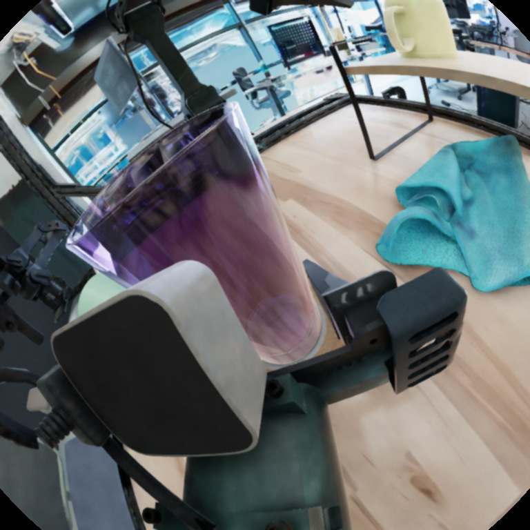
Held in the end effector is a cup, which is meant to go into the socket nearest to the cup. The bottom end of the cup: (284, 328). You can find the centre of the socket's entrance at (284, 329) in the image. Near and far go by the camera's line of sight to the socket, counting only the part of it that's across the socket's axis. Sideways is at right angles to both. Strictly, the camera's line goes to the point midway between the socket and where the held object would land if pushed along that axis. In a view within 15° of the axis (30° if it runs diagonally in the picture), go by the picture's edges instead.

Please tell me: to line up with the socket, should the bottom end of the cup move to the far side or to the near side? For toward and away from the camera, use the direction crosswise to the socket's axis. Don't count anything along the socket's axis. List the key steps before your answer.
Lower end at (284, 328), socket at (284, 329)
Gap along the axis ≈ 7.2 mm
Pushed straight in, it lands at (287, 331)
Its miss has a component of 3.4 px to the near side
Scale that way ≈ 1.0 px/mm
Offset = 3.4 / 1.0 = 3.4 mm
Answer: far side
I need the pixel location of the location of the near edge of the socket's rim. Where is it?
(308, 355)
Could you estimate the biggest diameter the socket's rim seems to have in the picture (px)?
75
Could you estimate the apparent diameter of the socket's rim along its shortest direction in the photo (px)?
63
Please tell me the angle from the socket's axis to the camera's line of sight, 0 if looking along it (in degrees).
31
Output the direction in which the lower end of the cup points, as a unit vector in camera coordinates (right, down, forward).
[0.42, 0.59, 0.68]
